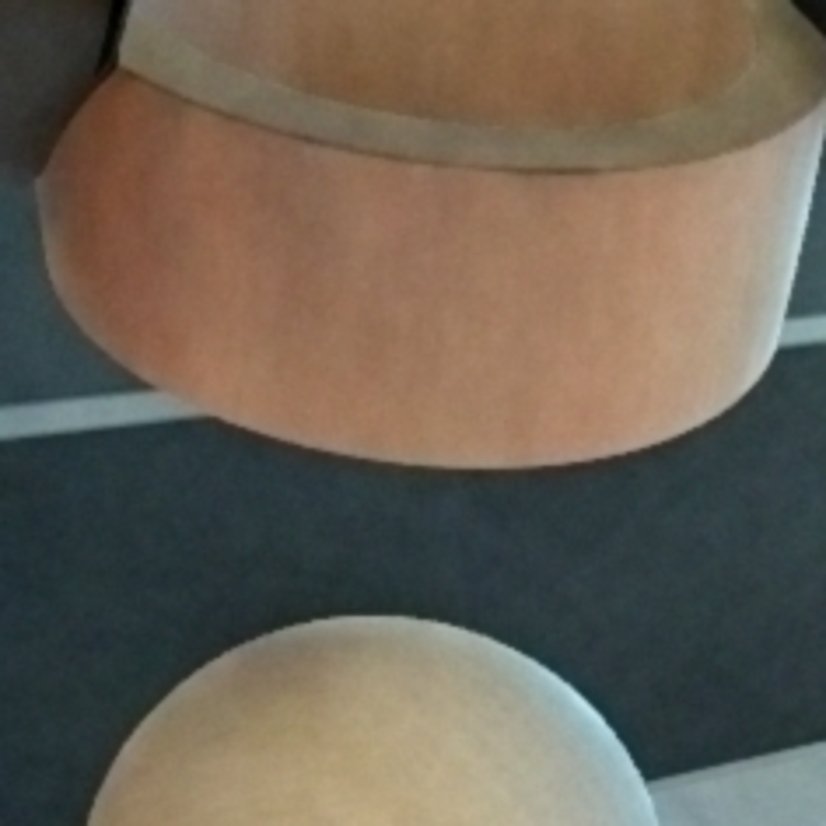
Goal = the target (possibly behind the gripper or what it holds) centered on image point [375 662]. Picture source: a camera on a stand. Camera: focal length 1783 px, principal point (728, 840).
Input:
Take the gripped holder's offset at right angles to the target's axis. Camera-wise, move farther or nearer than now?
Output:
Farther
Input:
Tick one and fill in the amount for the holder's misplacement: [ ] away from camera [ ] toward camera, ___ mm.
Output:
Toward camera, 1.2 mm
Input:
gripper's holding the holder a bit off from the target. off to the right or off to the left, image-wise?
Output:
to the right
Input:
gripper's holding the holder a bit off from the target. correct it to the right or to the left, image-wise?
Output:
to the left
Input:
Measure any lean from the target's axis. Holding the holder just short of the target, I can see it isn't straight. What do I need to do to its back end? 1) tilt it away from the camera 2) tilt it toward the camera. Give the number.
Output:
1
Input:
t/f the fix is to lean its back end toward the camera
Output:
false
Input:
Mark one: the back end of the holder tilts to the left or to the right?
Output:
right
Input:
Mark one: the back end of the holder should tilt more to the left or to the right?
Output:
left
